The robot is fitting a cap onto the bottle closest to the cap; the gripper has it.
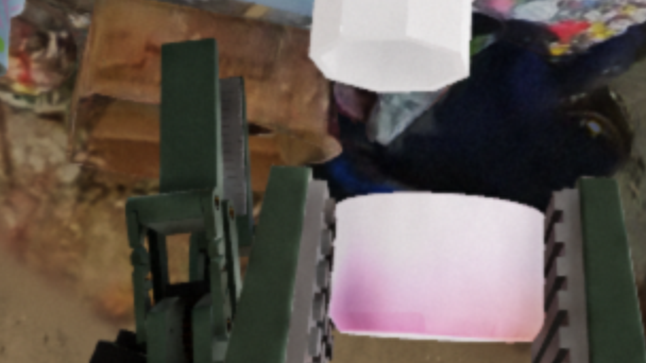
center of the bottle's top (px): (389, 66)
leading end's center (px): (440, 214)
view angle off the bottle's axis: 69°
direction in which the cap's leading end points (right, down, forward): [0.05, -0.96, 0.26]
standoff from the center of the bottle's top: 20.7 mm
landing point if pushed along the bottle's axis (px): (446, 67)
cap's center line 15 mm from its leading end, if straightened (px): (434, 329)
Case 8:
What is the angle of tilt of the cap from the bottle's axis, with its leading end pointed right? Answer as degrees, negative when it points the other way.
0
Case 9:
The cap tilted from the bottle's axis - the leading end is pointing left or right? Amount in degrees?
0°
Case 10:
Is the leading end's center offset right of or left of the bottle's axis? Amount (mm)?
right, 7.9 mm
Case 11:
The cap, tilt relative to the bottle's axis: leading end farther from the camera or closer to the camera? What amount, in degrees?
0°
